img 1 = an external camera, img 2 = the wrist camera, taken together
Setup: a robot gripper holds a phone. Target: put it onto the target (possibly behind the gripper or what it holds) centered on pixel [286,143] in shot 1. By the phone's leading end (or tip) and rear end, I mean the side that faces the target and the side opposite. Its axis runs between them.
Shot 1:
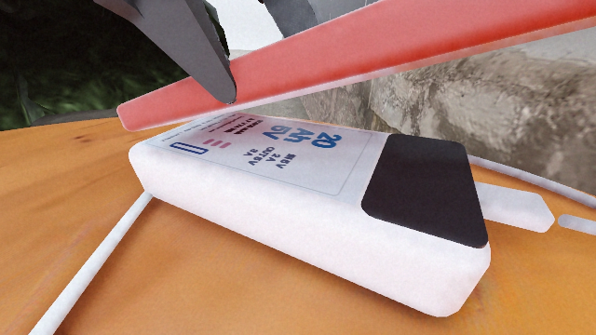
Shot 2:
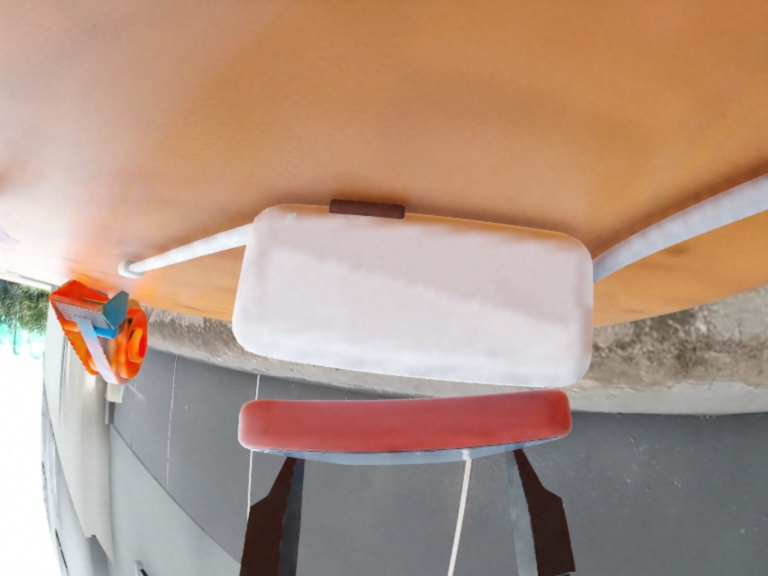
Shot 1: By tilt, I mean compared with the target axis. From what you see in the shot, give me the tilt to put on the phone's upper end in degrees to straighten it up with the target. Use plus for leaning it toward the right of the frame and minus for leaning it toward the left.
11°
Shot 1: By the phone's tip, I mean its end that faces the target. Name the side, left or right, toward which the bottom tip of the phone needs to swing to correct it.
left
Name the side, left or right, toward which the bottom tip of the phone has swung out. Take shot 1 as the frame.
right
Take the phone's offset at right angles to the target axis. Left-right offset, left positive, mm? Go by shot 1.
-21.3 mm
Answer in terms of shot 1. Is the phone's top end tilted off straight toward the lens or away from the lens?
Away from the lens, 14 degrees.
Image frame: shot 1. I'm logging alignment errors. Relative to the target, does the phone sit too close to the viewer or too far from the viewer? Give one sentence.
It sits too close to the viewer.
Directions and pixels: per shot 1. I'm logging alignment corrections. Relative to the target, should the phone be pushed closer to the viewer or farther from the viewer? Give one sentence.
It should be pushed farther from the viewer.
